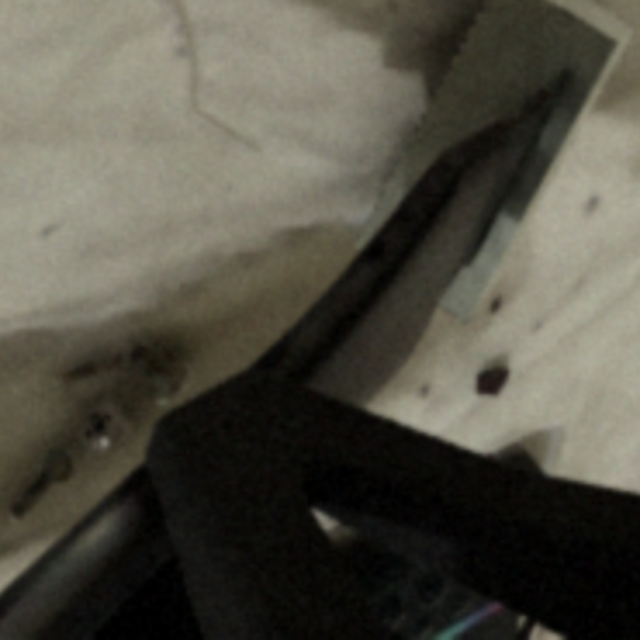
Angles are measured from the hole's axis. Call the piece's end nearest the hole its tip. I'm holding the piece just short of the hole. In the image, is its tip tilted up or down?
Up
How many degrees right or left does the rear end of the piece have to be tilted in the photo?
8° right.
